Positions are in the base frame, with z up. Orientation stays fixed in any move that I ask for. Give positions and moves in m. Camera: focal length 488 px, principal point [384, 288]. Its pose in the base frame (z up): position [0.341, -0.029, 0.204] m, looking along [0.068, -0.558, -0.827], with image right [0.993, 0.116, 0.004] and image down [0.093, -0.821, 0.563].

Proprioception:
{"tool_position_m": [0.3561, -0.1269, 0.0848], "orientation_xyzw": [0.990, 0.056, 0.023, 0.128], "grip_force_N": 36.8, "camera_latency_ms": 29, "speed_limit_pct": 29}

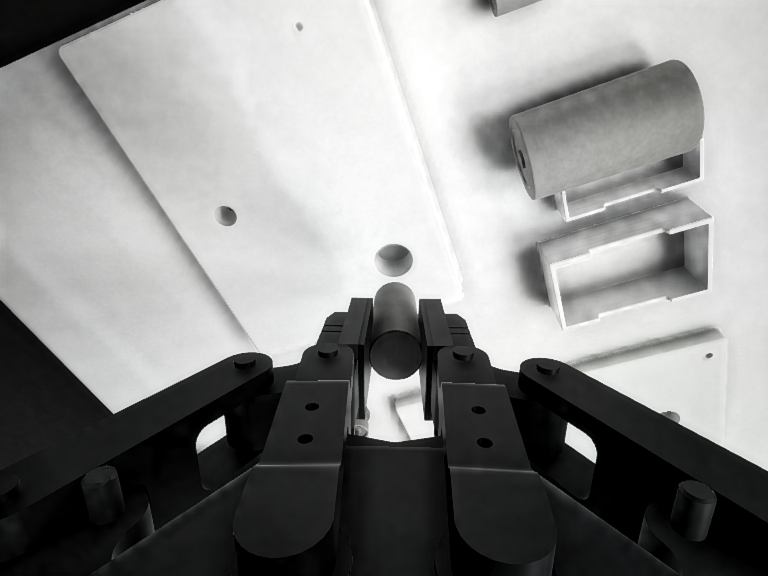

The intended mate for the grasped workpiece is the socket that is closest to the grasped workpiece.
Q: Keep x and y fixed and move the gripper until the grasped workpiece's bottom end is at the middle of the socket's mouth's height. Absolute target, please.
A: [0.3561, -0.1269, 0.0545]
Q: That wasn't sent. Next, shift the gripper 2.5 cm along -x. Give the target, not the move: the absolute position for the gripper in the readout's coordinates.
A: [0.3311, -0.1269, 0.0848]
